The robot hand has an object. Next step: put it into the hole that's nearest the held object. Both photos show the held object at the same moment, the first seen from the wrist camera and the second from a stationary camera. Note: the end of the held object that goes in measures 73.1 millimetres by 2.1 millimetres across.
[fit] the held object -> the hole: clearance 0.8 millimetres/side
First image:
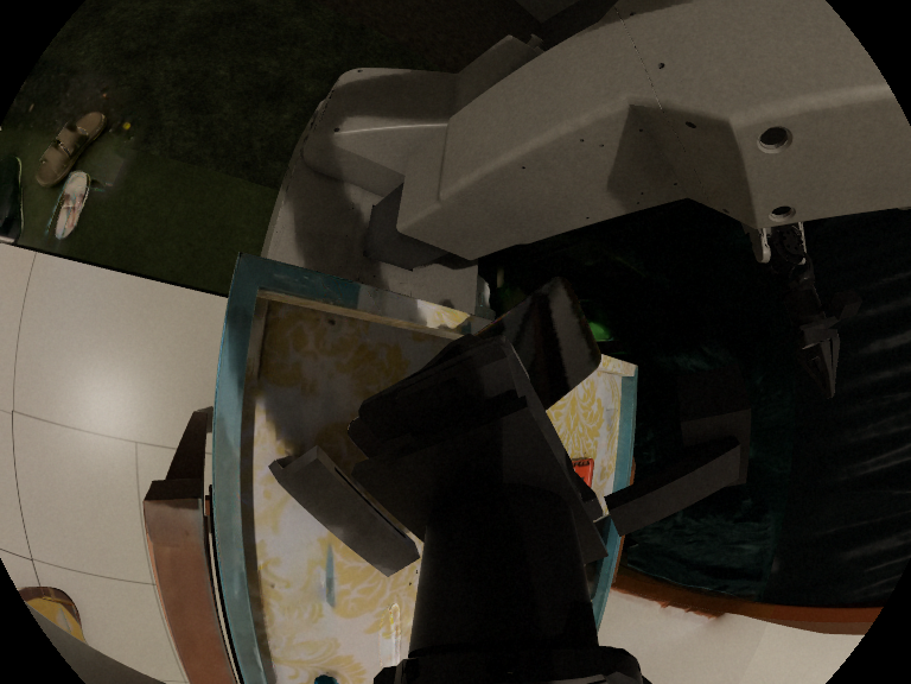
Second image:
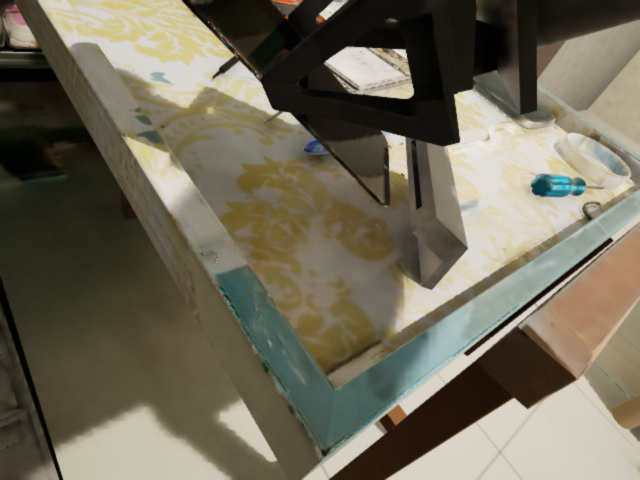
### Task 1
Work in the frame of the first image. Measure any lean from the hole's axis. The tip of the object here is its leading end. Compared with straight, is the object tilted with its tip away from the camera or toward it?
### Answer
It's tilted with its tip away from the camera.

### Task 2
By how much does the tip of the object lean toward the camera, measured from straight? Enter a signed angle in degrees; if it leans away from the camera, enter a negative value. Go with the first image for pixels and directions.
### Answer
-4°

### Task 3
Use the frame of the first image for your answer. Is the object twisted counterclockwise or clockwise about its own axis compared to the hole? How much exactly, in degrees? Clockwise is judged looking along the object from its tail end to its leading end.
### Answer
0°

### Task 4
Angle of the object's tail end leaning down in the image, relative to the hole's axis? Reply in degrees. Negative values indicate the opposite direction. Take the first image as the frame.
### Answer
1
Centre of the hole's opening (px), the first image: (372, 507)
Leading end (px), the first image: (378, 469)
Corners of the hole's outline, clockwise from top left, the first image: (334, 466), (405, 536), (406, 540), (334, 469)
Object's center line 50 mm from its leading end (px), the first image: (444, 425)
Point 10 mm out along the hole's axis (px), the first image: (385, 498)
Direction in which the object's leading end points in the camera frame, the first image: [-0.81, 0.57, -0.10]
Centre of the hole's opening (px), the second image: (415, 170)
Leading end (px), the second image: (388, 173)
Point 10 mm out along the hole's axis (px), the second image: (405, 160)
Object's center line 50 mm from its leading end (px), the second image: (332, 111)
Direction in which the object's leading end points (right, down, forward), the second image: [0.66, 0.58, 0.47]
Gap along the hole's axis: 18.0 mm
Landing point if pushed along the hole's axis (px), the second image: (407, 192)
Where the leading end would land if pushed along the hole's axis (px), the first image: (355, 485)

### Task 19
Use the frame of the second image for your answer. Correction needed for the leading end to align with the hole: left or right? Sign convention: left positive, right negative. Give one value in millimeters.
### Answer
-12.3

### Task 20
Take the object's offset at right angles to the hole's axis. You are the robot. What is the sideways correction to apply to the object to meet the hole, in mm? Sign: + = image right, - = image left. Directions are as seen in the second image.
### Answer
+12.3 mm
